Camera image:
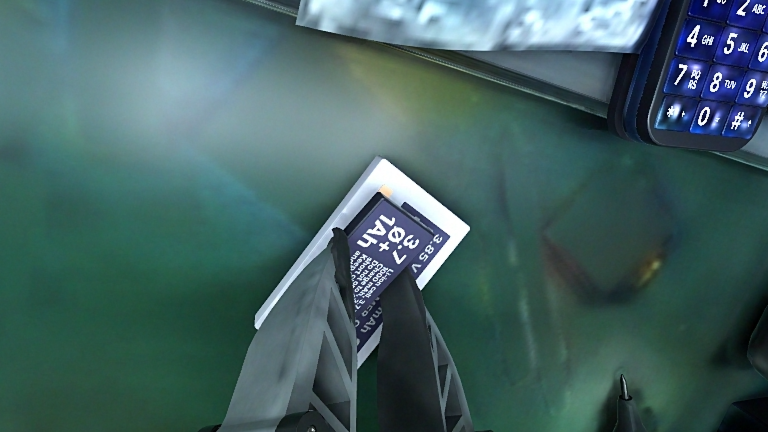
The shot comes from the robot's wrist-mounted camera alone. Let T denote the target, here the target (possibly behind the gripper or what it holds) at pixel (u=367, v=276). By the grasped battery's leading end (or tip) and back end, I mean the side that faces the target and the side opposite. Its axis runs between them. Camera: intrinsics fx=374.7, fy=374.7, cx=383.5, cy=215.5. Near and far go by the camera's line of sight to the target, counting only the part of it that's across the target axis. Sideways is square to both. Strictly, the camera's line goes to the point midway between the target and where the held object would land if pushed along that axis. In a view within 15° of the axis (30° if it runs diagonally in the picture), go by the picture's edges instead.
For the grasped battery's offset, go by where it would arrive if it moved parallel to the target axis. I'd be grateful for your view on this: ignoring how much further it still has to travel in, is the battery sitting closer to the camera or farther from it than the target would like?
closer
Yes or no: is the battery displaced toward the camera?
Yes
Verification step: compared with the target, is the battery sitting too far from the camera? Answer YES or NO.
NO
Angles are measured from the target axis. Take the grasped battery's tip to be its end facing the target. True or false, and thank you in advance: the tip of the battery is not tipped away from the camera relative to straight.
True
